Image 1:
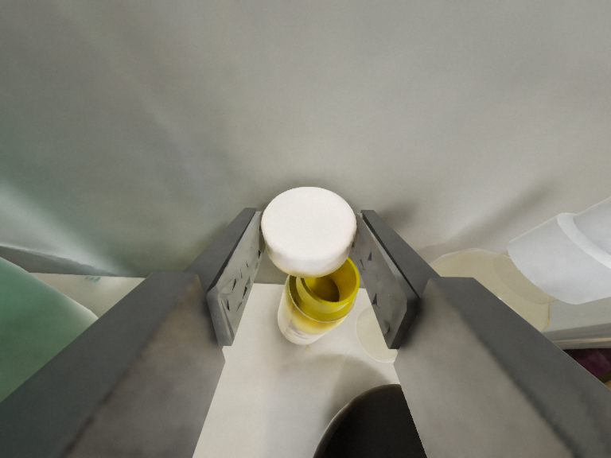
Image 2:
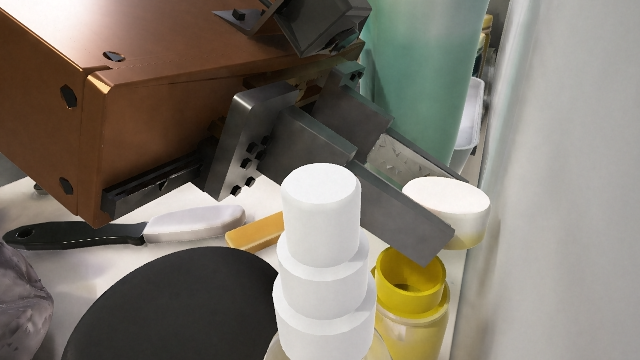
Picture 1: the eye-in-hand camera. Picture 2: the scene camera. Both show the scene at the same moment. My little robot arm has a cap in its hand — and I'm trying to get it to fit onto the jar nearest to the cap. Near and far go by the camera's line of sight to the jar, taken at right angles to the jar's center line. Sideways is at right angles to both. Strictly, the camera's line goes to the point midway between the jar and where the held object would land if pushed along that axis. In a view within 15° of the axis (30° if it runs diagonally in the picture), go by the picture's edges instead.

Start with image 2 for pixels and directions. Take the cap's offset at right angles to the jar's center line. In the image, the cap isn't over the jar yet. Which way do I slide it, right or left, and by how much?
Left, 7.6 mm

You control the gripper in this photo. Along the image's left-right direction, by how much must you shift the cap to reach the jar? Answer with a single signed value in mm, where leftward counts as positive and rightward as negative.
+7.6 mm

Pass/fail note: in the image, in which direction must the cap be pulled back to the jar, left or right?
Left

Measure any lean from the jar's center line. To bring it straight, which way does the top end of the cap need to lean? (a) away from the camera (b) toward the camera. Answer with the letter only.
b

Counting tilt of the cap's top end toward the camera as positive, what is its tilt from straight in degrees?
-10°

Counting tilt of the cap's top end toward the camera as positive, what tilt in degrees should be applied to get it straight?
10°

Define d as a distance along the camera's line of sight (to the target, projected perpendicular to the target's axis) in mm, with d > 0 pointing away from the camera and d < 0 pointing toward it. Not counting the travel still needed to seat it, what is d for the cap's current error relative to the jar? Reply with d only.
11.2
